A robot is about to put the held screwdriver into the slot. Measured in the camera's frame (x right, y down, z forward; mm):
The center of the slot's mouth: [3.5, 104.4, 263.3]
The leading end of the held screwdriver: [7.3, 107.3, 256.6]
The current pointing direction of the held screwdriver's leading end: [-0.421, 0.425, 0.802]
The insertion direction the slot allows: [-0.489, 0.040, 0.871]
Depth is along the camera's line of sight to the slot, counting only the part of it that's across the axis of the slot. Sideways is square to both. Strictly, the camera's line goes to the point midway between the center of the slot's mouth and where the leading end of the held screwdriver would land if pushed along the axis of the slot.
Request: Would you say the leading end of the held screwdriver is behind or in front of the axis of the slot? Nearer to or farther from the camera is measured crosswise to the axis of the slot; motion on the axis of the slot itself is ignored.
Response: Behind
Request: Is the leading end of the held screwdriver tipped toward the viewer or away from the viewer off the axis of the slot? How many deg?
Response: 15.2° away
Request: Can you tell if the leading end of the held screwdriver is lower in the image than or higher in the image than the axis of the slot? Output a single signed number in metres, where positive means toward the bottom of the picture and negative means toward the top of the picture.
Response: 0.003
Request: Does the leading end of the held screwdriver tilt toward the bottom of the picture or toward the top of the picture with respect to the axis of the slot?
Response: Down
